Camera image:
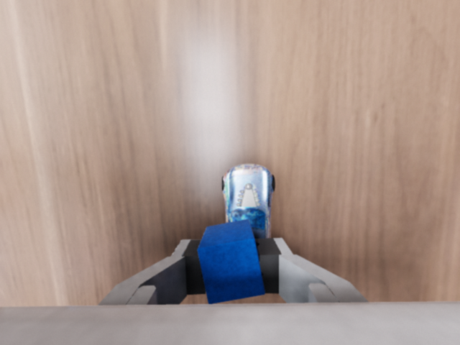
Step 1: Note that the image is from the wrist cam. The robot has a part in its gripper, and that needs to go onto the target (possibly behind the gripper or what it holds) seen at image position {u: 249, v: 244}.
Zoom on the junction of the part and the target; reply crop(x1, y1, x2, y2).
crop(170, 200, 270, 300)
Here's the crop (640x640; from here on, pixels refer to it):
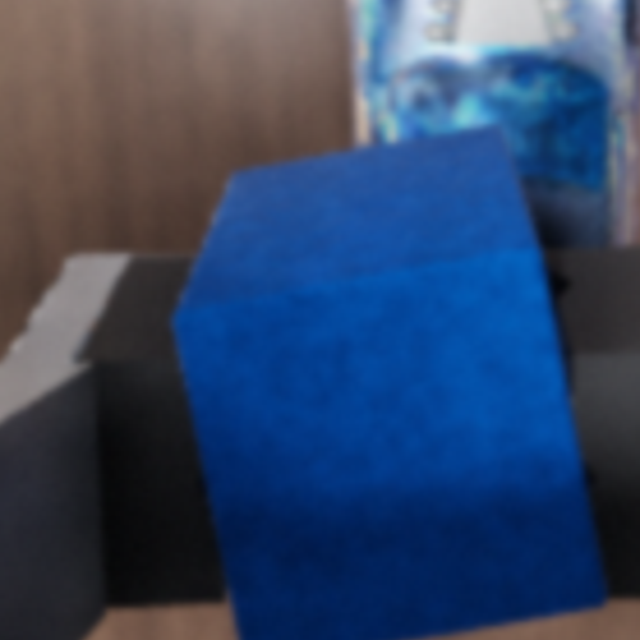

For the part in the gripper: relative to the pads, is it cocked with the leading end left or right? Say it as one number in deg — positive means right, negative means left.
0

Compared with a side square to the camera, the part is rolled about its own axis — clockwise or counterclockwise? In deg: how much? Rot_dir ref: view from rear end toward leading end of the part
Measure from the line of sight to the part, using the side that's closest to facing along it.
11° counterclockwise

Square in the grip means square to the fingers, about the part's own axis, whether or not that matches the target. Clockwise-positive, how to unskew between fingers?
+10°

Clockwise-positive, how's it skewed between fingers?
-10°

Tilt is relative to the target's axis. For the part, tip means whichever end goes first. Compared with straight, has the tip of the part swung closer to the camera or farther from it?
farther

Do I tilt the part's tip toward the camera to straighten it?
Yes.

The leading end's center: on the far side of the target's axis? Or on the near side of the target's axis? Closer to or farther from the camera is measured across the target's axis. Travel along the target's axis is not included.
Near side

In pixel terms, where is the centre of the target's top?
(505, 284)

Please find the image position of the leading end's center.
(391, 277)

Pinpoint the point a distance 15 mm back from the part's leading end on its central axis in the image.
(391, 375)

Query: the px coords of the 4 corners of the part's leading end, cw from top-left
(230, 170), (500, 119), (551, 384), (284, 433)

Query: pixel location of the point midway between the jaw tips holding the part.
(395, 320)

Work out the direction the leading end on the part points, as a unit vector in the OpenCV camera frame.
[0.01, -0.04, 1.00]

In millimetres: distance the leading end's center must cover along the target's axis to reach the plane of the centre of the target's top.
2.2 mm

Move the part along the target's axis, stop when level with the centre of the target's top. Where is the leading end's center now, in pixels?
(393, 264)

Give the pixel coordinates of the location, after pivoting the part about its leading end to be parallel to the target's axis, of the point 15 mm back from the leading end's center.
(379, 388)
